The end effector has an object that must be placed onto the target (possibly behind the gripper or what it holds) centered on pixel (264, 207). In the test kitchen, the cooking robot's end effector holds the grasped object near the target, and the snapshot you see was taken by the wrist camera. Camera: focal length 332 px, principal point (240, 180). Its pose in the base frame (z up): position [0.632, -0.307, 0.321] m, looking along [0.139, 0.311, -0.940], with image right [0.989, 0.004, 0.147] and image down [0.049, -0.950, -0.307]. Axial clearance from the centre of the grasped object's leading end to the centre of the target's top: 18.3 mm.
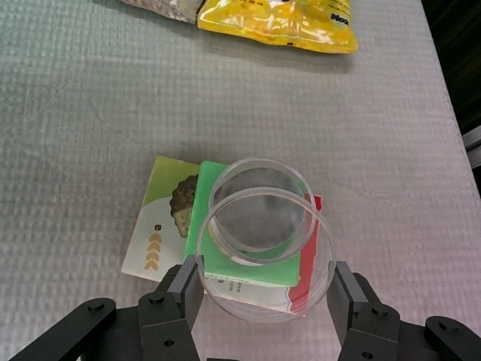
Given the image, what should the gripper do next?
Tilt the object's top 10 degrees to the right and 17 degrees toward the bottom of the picture, pivoting on its leading end. Shift the object 4.3 mm to the right and 25.1 mm toward the top of the picture. Then slide it straight on.

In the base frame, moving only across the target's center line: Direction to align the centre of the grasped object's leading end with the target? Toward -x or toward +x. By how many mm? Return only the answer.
+x, 4.2 mm

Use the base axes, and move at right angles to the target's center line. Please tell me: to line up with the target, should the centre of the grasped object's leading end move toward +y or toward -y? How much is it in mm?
+y, 25.1 mm

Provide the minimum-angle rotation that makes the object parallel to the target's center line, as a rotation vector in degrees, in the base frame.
[17, 10, 0]

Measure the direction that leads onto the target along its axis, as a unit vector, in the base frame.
[0.00, 0.00, -1.00]
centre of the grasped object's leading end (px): (264, 251)
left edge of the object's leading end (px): (195, 254)
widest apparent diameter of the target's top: 111 px
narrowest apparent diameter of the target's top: 105 px
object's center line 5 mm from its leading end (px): (265, 246)
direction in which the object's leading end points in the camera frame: [0.03, 0.57, 0.82]
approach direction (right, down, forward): [-0.15, 0.31, 0.94]
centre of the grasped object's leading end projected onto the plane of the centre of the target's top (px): (257, 254)
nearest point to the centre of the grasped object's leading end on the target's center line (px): (272, 198)
